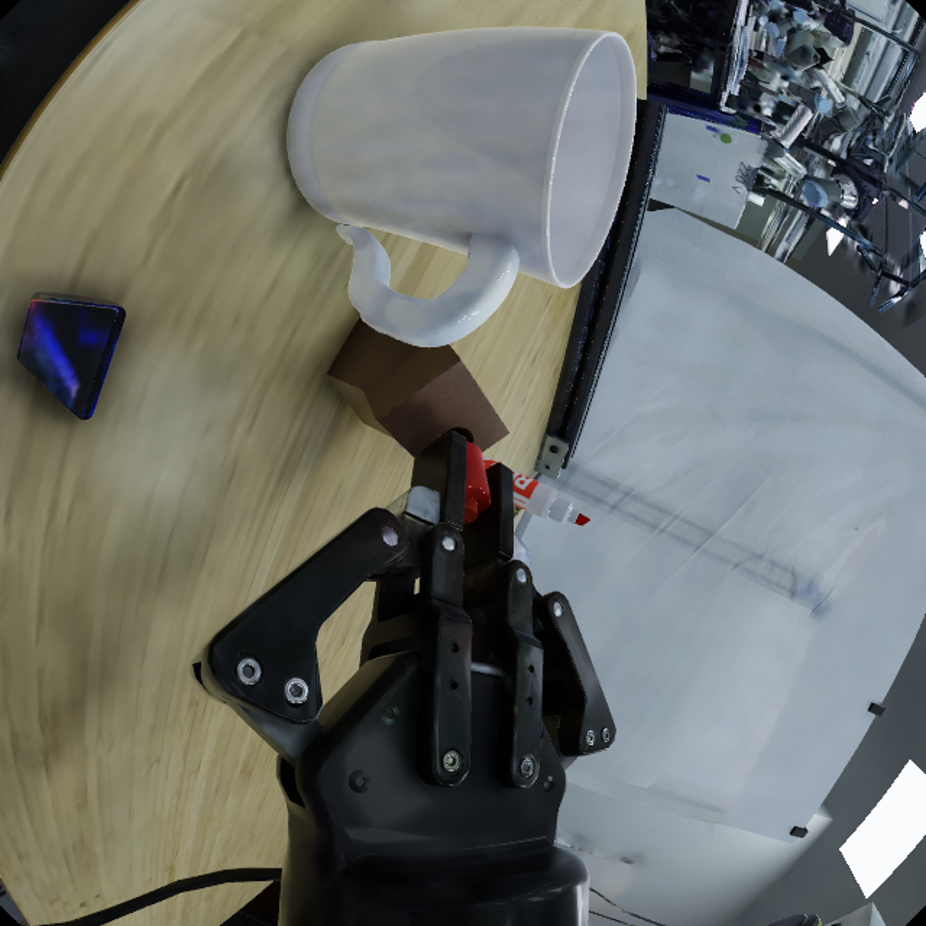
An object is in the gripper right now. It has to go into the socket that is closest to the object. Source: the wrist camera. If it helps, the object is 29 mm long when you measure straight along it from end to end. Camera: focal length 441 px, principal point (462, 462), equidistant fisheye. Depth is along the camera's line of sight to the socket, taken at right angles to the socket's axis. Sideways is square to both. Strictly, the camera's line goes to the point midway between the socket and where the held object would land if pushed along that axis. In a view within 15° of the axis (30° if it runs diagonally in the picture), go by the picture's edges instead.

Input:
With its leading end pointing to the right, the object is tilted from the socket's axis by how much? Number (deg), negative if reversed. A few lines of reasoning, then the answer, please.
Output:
Leading end at (461, 456)
20 mm back along its center line: (463, 496)
If it were straight, that would be at (484, 493)
The difference has a component of 19.3 px to the left
At about 2.93 px/mm, that's 19.3 / 2.93 = 6.6 mm
Its tail end leans asin(6.6 / 20) = 19° that way, so its leading end points to the right
Answer: 19
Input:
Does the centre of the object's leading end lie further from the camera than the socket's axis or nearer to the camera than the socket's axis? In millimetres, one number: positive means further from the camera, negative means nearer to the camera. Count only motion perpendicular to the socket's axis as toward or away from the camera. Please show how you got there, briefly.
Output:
Leading end at (461, 456), socket at (453, 445)
Gap along the axis ≈ 9.1 mm
Pushed straight in, it lands at (452, 441)
Its miss has a component of 4.5 px nearer to the camera
Scale that way ≈ 1.79 px/mm
Offset = 4.5 / 1.79 = 2.5 mm
Answer: -2.5
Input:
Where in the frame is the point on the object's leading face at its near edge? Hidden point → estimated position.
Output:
(454, 441)
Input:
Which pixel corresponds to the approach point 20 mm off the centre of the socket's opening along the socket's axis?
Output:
(473, 480)
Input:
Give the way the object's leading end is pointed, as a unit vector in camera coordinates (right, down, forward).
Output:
[-0.04, -0.70, 0.71]
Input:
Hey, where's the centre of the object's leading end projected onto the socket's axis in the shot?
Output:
(462, 460)
